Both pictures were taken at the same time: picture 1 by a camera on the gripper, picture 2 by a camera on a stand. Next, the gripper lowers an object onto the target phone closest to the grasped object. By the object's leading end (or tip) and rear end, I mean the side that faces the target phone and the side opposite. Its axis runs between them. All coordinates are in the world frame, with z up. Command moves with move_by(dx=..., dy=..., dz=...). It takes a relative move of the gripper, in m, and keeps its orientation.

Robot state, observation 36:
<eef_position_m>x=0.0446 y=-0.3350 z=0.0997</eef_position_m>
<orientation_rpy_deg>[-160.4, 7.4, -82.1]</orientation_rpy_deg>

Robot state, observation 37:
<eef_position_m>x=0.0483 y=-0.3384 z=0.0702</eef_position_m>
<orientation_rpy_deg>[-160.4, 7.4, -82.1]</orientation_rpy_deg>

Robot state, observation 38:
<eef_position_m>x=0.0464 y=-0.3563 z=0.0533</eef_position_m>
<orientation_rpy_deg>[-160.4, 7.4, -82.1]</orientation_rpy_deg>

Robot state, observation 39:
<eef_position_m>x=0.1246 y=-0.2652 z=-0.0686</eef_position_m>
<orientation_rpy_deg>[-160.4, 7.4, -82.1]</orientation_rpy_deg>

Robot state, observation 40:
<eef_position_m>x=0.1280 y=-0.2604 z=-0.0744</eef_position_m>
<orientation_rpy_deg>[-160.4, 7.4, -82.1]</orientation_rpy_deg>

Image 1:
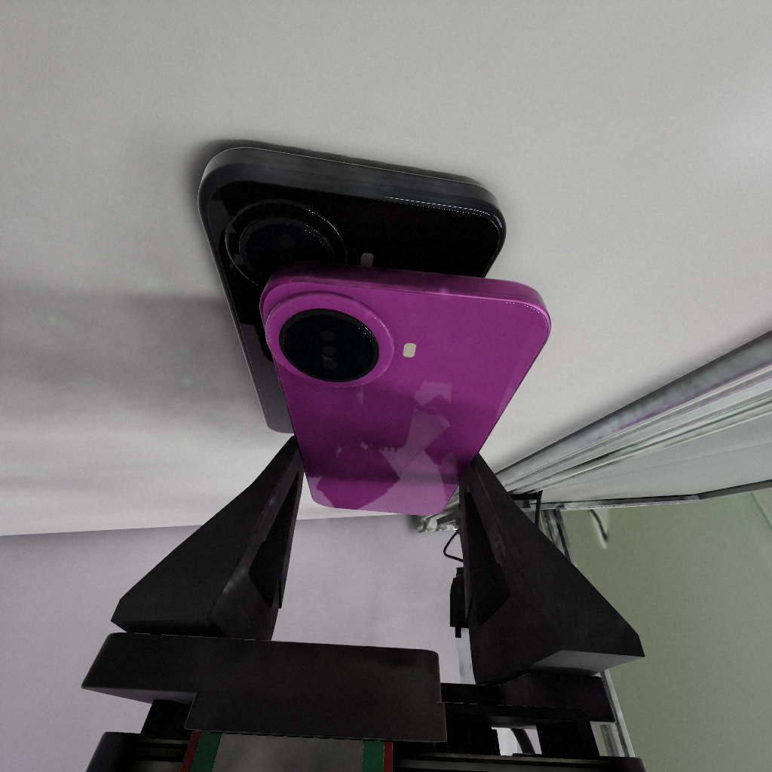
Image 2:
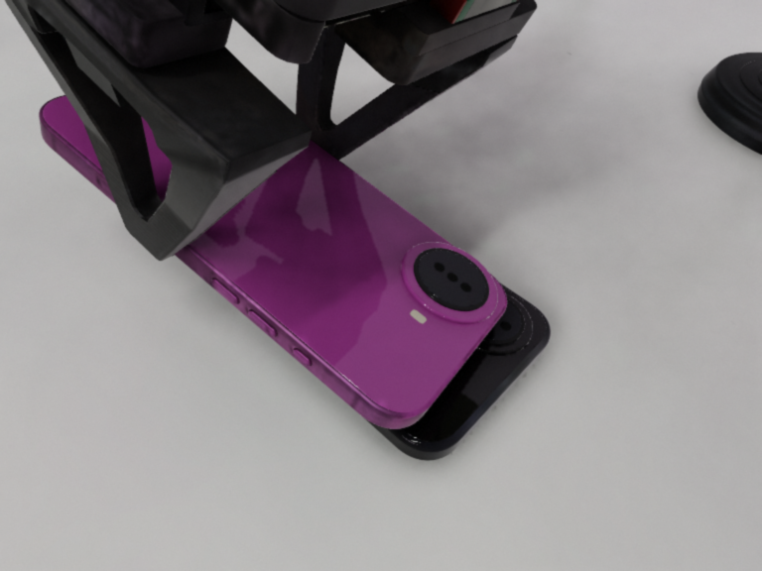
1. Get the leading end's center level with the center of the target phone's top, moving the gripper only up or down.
move_by(dx=0.0000, dy=0.0000, dz=-0.0221)
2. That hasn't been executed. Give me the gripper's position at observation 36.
x=0.0446 y=-0.3350 z=0.0997
